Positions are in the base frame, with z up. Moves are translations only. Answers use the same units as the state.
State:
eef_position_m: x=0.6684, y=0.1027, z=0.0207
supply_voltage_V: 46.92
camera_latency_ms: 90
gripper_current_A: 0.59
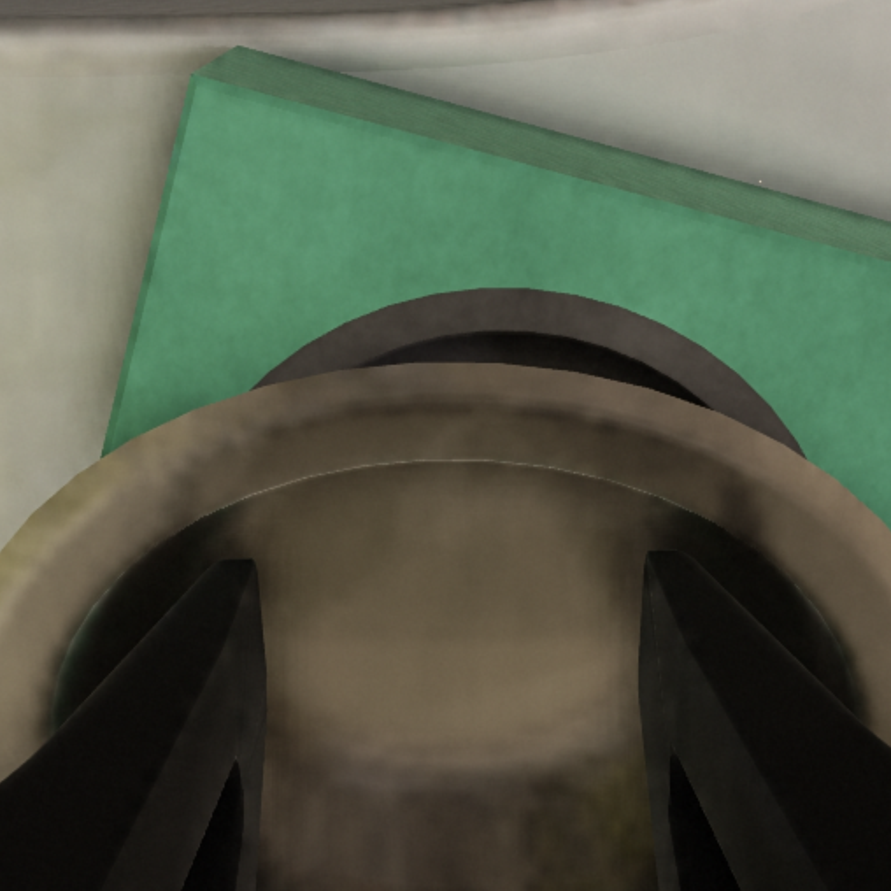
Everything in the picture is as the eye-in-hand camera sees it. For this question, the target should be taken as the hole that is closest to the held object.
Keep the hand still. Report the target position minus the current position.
x=0.0000, y=0.0000, z=0.0000
